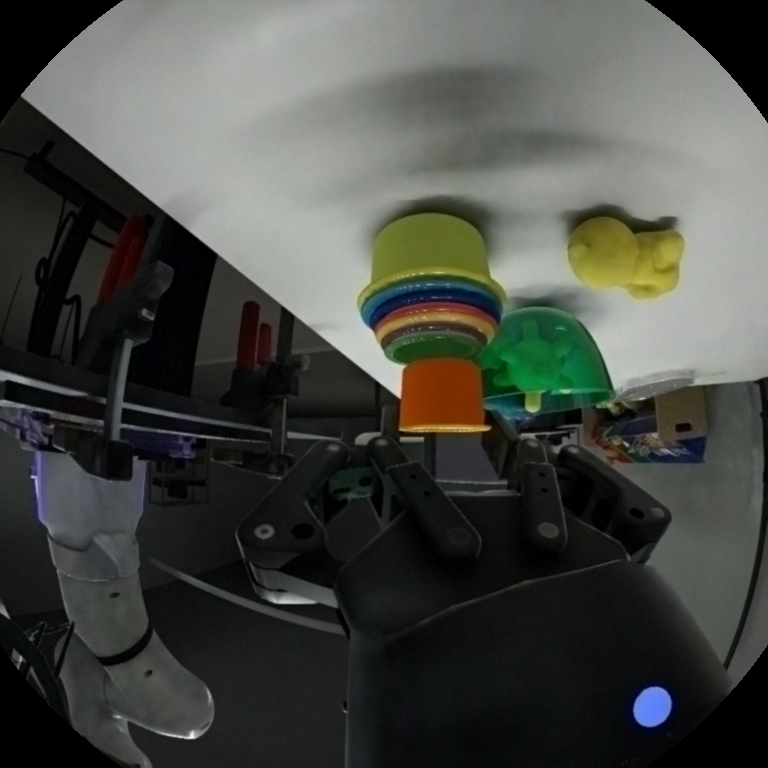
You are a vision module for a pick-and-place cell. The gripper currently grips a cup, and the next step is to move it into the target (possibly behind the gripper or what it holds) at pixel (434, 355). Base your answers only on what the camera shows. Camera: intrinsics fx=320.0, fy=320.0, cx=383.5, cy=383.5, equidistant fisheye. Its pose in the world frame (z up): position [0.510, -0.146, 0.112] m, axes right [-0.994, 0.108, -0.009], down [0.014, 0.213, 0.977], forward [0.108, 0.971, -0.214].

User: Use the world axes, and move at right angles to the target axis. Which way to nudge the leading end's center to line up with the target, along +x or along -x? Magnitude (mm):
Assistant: 3.6 mm +x
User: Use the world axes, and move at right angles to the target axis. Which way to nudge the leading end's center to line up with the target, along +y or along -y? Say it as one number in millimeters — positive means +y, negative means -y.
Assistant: +2.3
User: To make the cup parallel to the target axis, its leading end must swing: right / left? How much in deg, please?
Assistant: 1.1° left
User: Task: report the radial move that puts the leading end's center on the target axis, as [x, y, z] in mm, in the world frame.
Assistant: [3.6, 2.3, 0.0]
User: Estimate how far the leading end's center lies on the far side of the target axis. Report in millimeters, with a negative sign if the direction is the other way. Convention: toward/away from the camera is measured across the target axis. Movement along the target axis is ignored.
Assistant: -2.0
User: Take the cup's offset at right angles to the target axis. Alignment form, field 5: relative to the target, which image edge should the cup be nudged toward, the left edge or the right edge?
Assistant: Left edge
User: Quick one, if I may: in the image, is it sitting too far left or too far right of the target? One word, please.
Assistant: right
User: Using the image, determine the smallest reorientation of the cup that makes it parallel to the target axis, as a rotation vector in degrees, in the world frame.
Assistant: [2, -1, 0]
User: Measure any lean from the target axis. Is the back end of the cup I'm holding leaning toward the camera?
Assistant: No.
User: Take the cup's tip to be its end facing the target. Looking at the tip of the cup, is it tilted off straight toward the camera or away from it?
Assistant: Toward
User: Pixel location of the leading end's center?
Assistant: x=441, y=366
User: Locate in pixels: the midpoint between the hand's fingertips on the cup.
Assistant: x=439, y=421
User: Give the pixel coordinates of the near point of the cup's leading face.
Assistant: x=441, y=357
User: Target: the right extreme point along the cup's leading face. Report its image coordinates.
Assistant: x=478, y=366
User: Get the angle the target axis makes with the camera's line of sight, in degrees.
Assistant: 72.7
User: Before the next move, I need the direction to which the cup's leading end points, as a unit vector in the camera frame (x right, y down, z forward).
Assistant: [0.02, -0.98, 0.18]
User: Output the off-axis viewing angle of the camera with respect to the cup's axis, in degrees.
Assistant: 76.6
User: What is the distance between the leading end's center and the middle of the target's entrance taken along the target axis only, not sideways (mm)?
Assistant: 7.1
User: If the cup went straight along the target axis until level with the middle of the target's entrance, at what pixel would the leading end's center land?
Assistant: x=441, y=354
